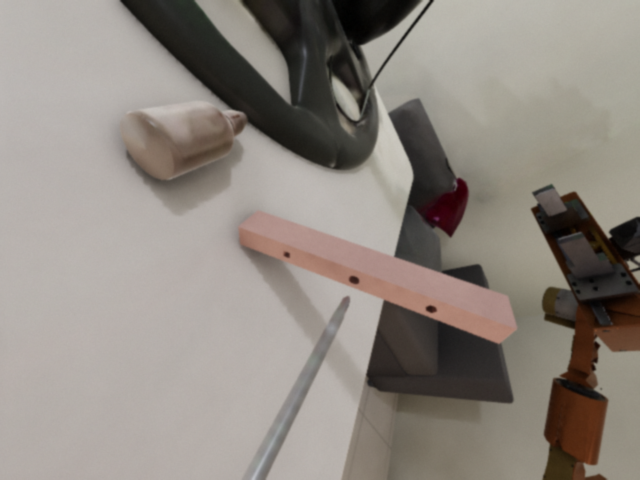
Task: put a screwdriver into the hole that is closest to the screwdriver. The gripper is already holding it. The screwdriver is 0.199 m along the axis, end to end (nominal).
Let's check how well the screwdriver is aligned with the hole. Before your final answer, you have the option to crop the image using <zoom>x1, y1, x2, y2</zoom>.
<zoom>280, 250, 390, 360</zoom>
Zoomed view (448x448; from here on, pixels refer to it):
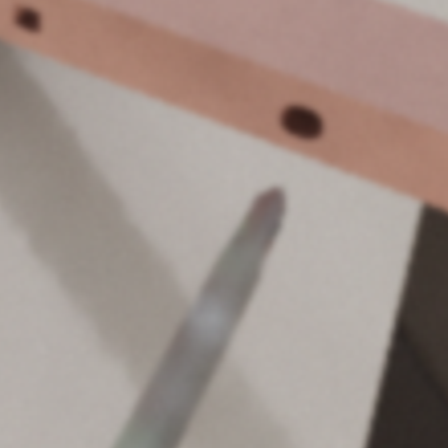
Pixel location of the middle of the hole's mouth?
[301, 122]
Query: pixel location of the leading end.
[279, 190]
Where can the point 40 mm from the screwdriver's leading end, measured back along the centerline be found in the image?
[161, 416]
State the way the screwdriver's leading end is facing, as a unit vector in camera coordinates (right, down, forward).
[0.40, -0.39, 0.83]
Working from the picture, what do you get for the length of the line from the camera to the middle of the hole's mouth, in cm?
14.4 cm
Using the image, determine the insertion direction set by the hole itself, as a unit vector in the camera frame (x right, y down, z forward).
[0.37, -0.55, 0.75]
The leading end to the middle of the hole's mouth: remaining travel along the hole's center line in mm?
10.0 mm
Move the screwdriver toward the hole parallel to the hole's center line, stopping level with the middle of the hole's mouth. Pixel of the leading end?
[298, 140]
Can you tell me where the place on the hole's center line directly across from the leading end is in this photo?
[282, 172]
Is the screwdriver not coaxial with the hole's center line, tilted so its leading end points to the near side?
no
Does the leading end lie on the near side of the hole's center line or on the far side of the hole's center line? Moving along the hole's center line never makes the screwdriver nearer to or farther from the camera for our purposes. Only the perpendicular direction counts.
far side
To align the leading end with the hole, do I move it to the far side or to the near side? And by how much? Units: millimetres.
near side, 3.7 mm
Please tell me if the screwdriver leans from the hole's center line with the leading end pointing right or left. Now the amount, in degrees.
right, 4 degrees
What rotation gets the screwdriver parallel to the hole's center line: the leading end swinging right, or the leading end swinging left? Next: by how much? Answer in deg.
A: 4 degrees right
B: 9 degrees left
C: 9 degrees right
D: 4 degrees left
D
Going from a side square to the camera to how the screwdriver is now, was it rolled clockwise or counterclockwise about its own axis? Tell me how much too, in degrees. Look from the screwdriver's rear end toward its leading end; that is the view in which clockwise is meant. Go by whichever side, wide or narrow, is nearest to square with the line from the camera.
Hard to tell from this view: somewhere between 14 degrees clockwise and 23 degrees counterclockwise. I'd look again from closer, or from another side.
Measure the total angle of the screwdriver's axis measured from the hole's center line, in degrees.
10 degrees
